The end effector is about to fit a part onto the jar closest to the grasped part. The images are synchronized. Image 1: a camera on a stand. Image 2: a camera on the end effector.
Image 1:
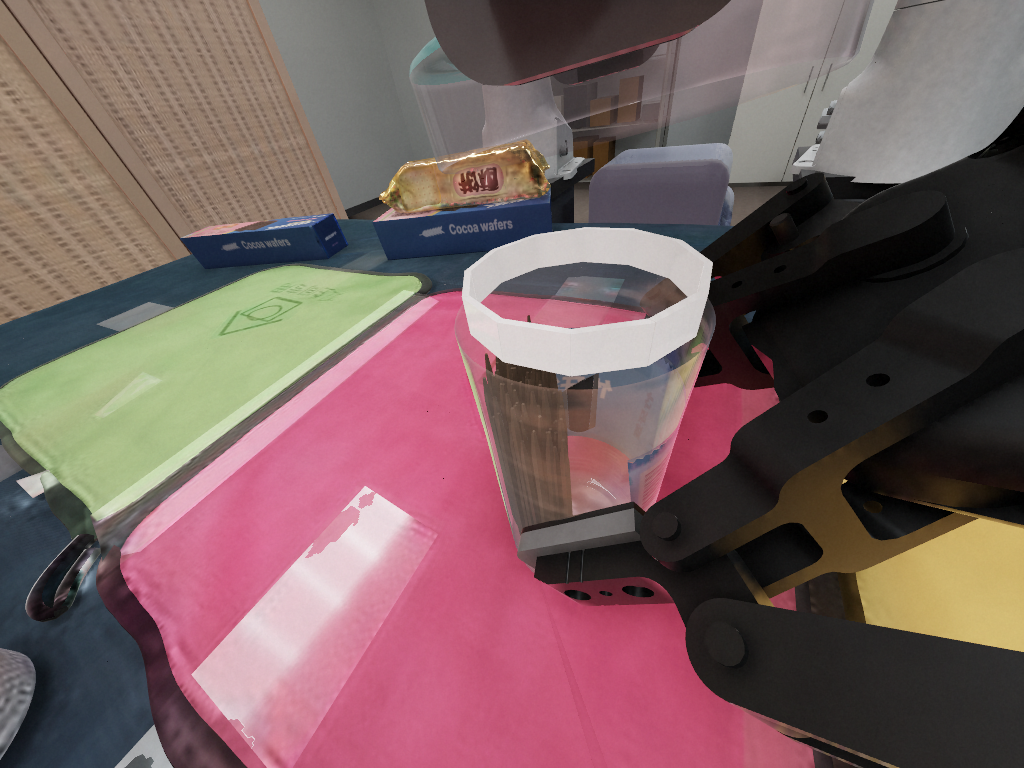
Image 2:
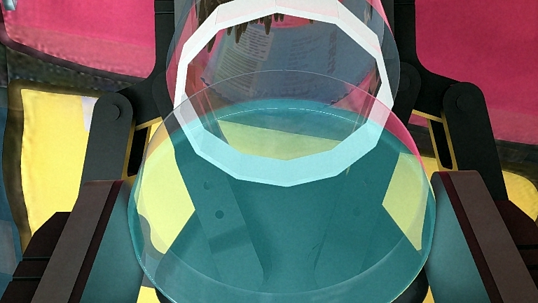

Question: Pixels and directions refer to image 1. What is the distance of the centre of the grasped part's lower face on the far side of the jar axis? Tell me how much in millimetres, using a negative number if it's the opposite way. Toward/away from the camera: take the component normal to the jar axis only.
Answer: -0.4
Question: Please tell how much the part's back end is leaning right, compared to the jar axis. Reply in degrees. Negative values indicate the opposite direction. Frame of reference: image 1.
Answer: -7
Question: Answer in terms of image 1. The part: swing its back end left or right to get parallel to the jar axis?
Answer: Right
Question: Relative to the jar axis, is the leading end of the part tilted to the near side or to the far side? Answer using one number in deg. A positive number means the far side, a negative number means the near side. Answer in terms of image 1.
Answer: -1
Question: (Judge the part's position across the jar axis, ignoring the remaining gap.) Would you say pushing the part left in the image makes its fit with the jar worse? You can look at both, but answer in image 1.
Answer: No
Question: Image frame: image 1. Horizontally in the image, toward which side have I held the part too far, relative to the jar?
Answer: The right.
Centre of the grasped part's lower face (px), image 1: (610, 119)
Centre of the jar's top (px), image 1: (578, 266)
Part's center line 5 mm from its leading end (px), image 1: (608, 76)
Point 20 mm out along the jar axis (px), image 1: (579, 145)
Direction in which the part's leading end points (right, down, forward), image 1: [0.24, 0.76, 0.61]
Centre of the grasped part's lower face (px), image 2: (281, 197)
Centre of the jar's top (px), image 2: (282, 108)
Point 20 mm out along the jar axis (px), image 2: (281, 169)
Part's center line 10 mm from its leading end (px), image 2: (281, 231)
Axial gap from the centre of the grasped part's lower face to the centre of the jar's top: 22.8 mm
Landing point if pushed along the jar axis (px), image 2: (281, 125)
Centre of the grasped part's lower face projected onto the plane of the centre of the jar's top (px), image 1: (602, 265)
